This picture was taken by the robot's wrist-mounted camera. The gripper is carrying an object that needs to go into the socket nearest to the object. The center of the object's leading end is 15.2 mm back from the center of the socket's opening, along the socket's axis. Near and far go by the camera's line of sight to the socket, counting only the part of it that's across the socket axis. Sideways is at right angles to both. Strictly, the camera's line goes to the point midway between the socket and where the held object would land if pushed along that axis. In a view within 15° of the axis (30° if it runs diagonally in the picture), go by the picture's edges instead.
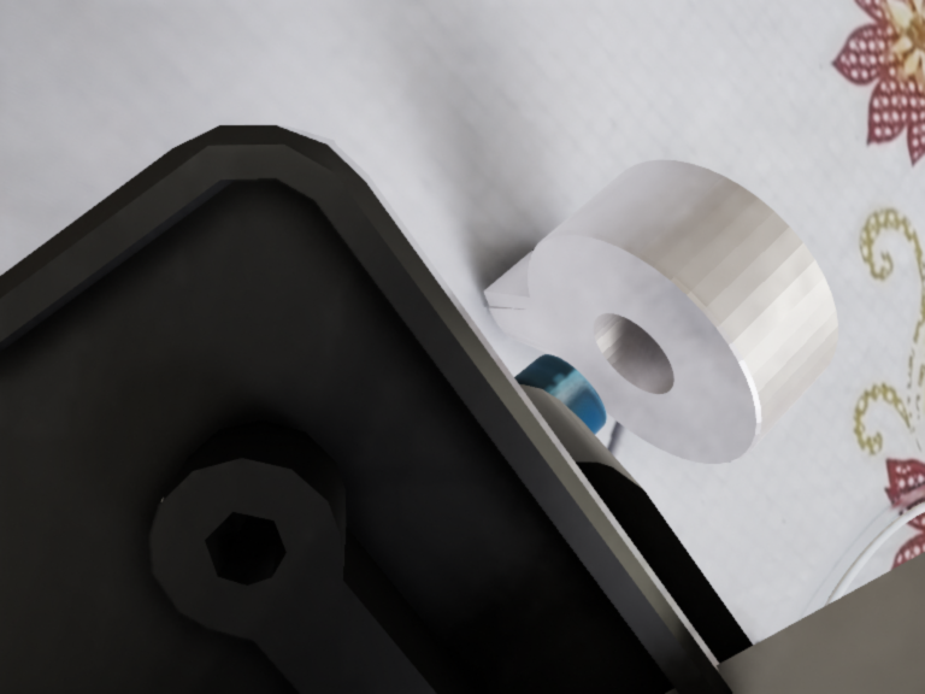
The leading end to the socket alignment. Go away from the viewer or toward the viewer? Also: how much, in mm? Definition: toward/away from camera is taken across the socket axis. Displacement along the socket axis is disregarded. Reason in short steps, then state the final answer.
Leading end at (572, 390), socket at (632, 354)
Gap along the axis ≈ 15.2 mm
Pushed straight in, it lands at (634, 332)
Its miss has a component of 17.0 px toward the viewer
Scale that way ≈ 2.97 px/mm
Offset = 17.0 / 2.97 = 5.7 mm
=> away, 5.7 mm

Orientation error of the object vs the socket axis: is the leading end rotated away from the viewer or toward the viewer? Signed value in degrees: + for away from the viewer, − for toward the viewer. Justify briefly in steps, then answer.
Leading end at (572, 390)
10 mm back along its center line: (527, 431)
If it were straight, that would be at (528, 431)
The difference has a component of 0.8 px away from the viewer
At about 2.31 px/mm, that's 0.8 / 2.31 = 0.3 mm
Its back end leans asin(0.3 / 10) = 2° that way, so its leading end points toward the viewer
=> -2

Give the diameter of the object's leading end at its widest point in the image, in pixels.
95 px

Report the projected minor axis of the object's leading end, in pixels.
36 px

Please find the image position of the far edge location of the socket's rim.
(615, 370)

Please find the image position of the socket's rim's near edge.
(651, 336)
